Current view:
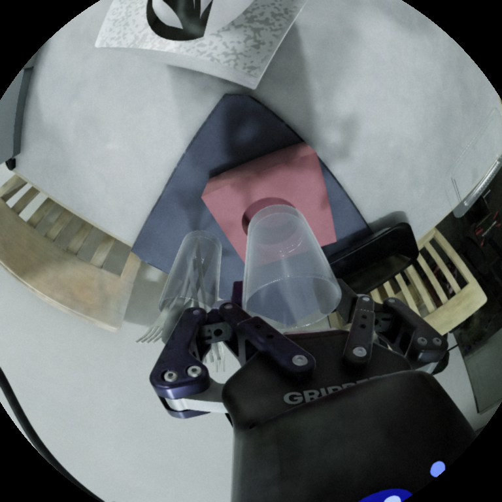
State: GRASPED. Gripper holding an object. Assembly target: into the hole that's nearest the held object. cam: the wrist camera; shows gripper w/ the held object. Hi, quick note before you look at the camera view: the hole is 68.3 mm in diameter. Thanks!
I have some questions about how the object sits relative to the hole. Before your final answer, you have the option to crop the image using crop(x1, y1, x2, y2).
crop(160, 140, 350, 330)
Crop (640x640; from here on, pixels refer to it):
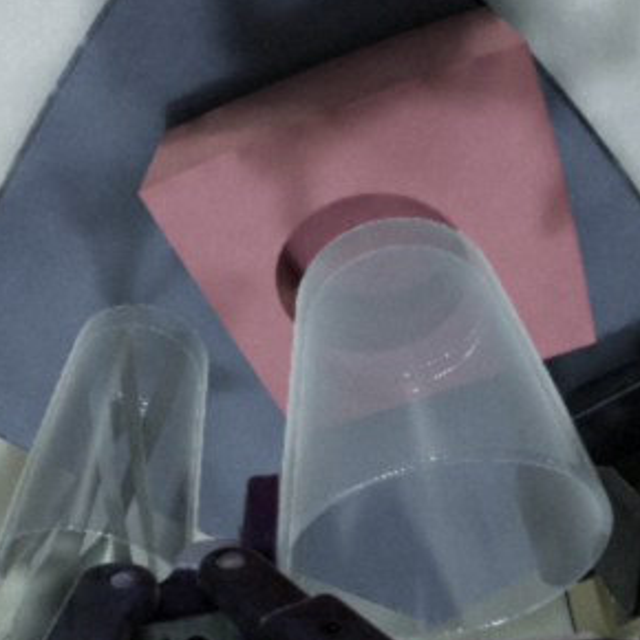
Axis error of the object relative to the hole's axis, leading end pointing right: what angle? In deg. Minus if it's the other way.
-0.9
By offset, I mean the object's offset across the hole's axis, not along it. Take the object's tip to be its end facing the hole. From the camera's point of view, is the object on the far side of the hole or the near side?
The near side
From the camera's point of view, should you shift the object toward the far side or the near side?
The far side
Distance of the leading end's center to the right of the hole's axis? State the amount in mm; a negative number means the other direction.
6.4
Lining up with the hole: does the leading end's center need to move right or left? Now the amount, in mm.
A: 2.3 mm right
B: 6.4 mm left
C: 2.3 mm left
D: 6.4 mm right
B
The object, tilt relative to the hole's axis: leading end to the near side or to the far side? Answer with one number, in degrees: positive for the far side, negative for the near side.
0.5
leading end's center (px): (396, 301)
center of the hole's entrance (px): (373, 279)
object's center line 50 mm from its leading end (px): (419, 412)
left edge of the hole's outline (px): (278, 295)
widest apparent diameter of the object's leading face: 196 px
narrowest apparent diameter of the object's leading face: 157 px
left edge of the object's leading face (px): (299, 319)
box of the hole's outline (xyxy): [275, 193, 469, 352]
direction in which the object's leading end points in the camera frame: [-0.02, -0.67, 0.74]
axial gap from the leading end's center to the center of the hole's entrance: 21.2 mm
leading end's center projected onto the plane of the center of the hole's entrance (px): (389, 265)
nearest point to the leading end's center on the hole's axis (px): (379, 316)
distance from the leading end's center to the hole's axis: 7.9 mm
